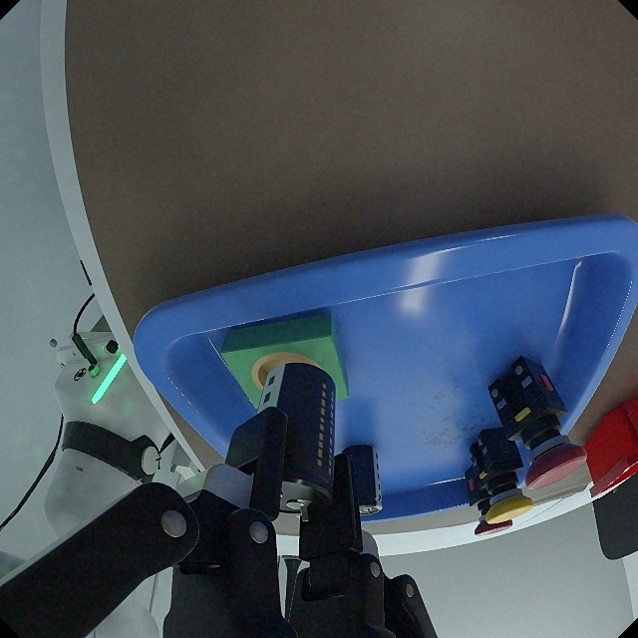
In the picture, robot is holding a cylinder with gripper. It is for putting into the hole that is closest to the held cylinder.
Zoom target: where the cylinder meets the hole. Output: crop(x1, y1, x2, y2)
crop(120, 190, 460, 530)
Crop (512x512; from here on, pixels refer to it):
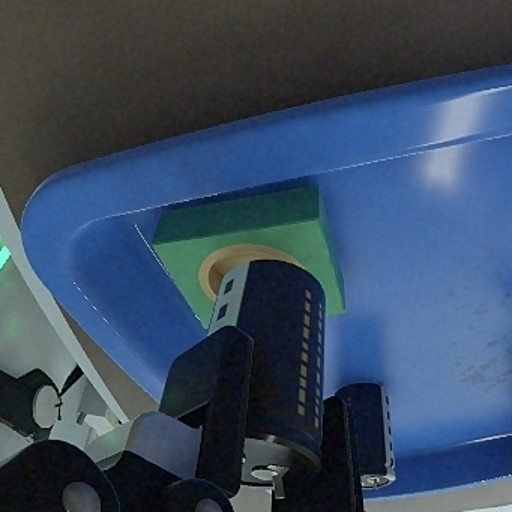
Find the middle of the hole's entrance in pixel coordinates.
[253, 283]
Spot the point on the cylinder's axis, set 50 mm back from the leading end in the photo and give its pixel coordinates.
[249, 458]
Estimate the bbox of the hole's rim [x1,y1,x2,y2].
[208, 251, 300, 311]
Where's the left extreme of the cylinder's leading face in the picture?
[219, 289]
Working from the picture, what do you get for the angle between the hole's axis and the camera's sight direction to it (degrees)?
50 deg
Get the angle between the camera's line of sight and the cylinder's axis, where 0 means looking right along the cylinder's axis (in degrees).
46 deg
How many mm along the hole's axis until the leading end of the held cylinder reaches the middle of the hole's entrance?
18.0 mm
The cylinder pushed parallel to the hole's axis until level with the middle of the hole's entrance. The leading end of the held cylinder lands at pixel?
[276, 252]
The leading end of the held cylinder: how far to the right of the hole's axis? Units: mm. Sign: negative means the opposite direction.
6.1
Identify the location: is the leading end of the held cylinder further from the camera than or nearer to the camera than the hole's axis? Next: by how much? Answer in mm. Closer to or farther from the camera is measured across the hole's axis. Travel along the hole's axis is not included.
Nearer, 16.4 mm
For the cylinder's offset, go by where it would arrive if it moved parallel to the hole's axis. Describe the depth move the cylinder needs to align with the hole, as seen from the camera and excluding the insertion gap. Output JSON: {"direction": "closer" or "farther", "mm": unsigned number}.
{"direction": "farther", "mm": 16.4}
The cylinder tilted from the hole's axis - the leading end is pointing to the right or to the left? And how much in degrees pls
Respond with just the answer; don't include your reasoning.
Right, 3 deg
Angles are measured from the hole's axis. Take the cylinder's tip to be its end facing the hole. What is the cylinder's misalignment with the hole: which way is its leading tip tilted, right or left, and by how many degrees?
Right, 3 degrees
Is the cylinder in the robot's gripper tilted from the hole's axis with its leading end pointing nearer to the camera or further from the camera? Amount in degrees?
Further, 6 deg
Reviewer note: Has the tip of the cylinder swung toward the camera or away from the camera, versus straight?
The tip has swung 6° away from the camera.
